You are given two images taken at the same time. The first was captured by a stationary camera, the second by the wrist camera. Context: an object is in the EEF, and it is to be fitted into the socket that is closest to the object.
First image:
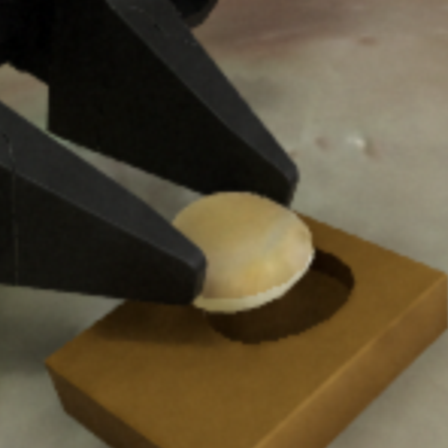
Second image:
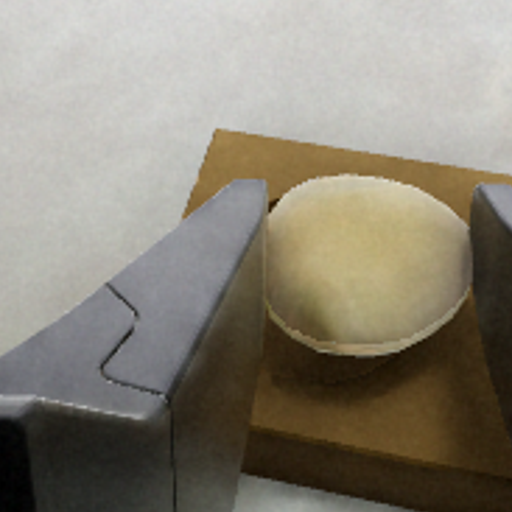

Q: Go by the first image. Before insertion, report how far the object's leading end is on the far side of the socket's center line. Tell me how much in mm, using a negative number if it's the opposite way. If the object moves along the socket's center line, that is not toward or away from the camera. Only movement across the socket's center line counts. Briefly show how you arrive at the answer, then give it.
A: The first image: lower end at x=236, y=267, socket at x=272, y=287
The second image: lower end at x=361, y=281, socket at x=326, y=280
Let g be the gap along the axis, d the offset away from the first image's camera, and s the offset to the right in the first image
s ≈ -6.1 mm
In the first image it looks 4.8 mm out along the axis: 0.8 g + 0.6 d + 0.01 s = 4.8
In the second image it looks 0.2 mm out along the axis: 0.56 g - 0.57 d + 0.6 s = 0.2
Solving: g = 6.4 mm, d = -0.5 mm
Answer: -0.5

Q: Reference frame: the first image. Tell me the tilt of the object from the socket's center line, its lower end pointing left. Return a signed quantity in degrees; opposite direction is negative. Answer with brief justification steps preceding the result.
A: Lower end at x=236, y=267
10 mm back along its center line: x=235, y=224
If it were straight, that would be at x=228, y=222
The difference has a component of 6.2 px right
At about 5.55 px/mm, that's 6.2 / 5.55 = 1.1 mm
Its back end leans asin(1.1 / 10) = 6° that way, so its lower end points left
Answer: 6

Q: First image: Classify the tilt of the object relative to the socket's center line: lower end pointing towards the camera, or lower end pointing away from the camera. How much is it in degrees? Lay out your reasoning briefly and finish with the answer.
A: If it were straight, the object would be seen about 55° from end-on
It's seen about 50° from end-on
Its back end leans 55 - 50 = 5° towards the camera, so its lower end points away from the camera
Answer: 5° away
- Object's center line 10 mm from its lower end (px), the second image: x=366, y=225
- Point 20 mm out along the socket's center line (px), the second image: x=332, y=186
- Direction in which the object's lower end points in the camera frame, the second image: [-0.01, 0.80, 0.60]
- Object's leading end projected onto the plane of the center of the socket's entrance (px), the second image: x=358, y=309
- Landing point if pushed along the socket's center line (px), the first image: x=241, y=295

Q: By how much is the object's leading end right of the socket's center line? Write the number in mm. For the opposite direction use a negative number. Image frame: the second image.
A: 4.7
